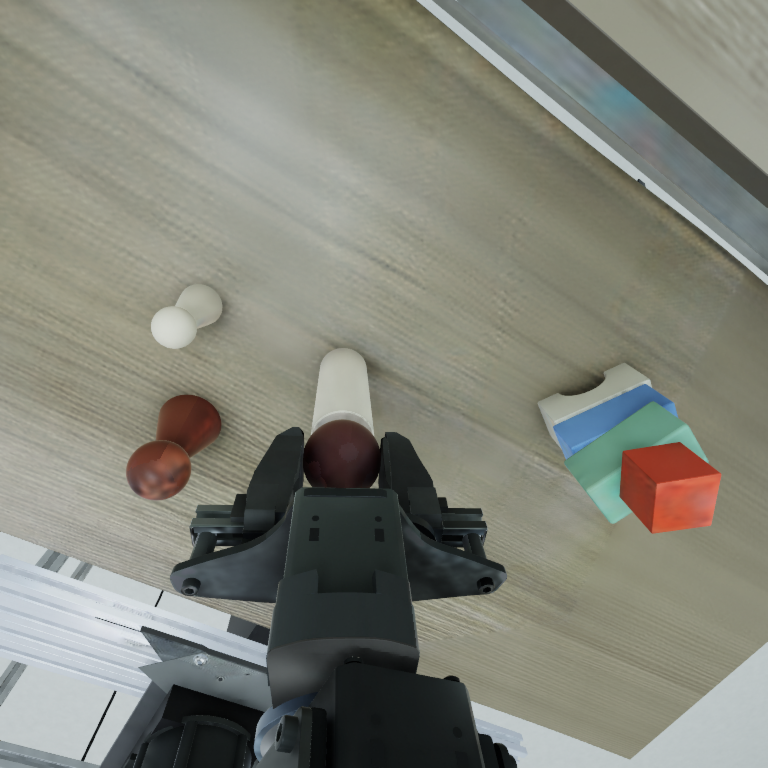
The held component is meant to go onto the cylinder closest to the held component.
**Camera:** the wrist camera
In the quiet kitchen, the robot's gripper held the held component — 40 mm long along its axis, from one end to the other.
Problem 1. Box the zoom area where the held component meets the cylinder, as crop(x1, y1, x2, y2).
crop(290, 340, 430, 480)
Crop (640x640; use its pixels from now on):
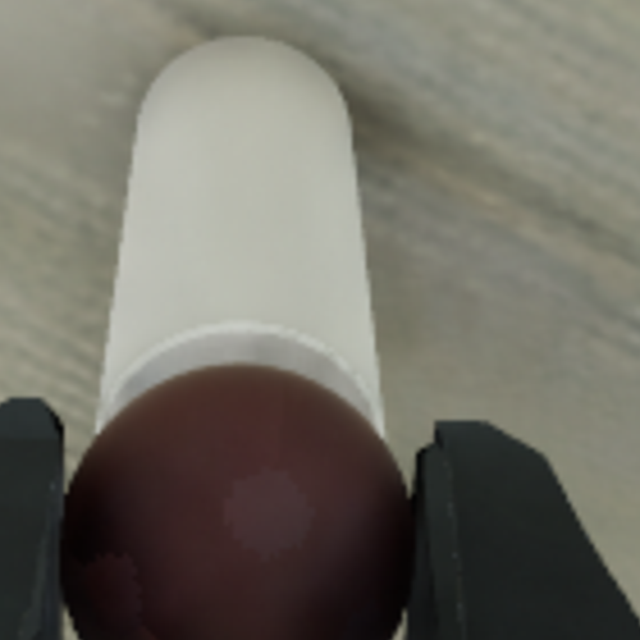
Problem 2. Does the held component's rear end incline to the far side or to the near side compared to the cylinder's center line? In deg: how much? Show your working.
If it were straight, the held component would be seen about 30° from end-on
It's seen about 29° from end-on
Its rear end leans 30 - 29 = 1° to the near side, so its leading end points to the far side
Answer: near side, 1°
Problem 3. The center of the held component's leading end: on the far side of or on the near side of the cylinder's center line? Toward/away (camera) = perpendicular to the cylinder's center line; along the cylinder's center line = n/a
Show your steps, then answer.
Leading end at (239, 495), cylinder at (240, 461)
Gap along the axis ≈ 12.5 mm
Pushed straight on, it lands at (240, 432)
Its miss has a component of 28.9 px to the near side
Scale that way ≈ 8.82 px/mm
Offset = 28.9 / 8.82 = 3.3 mm
Answer: near side
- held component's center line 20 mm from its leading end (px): (237, 609)
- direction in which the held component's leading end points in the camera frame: [-0.07, -0.37, 0.93]
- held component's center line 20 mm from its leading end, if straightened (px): (237, 613)
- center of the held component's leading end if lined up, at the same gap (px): (239, 525)
